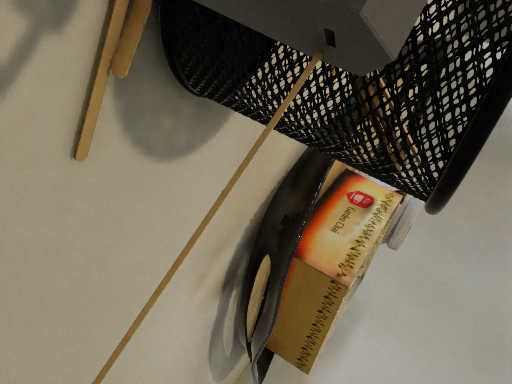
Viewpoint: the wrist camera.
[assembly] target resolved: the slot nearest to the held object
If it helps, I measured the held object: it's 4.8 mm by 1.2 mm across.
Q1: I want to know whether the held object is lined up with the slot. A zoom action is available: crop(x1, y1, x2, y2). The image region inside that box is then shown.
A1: crop(200, 0, 420, 220)
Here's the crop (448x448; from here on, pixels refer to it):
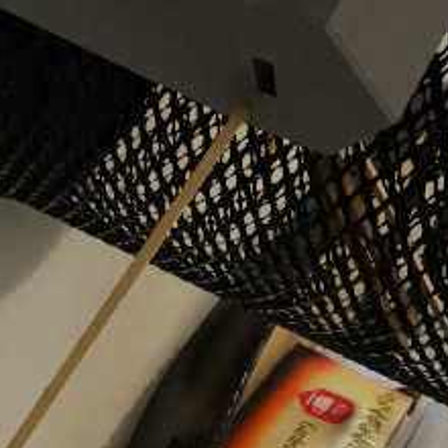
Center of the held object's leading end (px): (250, 99)
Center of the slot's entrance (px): (264, 77)
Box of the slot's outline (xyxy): [251, 55, 277, 97]
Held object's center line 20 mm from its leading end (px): (133, 273)
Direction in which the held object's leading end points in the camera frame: [0.56, -0.83, 0.06]
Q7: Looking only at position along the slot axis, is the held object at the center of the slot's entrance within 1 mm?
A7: Yes
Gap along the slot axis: 0.1 mm
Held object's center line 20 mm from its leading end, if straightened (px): (148, 281)
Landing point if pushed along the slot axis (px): (251, 98)
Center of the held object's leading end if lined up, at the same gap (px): (263, 78)
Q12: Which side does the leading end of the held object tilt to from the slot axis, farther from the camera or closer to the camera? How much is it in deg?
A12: 0.8° closer
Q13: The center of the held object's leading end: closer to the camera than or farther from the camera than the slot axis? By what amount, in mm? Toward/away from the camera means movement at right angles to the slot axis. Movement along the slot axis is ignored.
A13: 5.1 mm farther
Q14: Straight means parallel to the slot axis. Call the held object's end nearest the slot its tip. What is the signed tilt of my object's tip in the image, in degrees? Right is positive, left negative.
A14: 4.6°
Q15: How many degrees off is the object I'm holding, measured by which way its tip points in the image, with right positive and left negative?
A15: 4.6°
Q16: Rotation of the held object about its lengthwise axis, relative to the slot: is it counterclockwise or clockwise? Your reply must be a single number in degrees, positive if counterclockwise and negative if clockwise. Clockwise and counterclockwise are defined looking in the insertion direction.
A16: -21.4
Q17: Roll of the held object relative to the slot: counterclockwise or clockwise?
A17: Clockwise
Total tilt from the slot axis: 4.7°
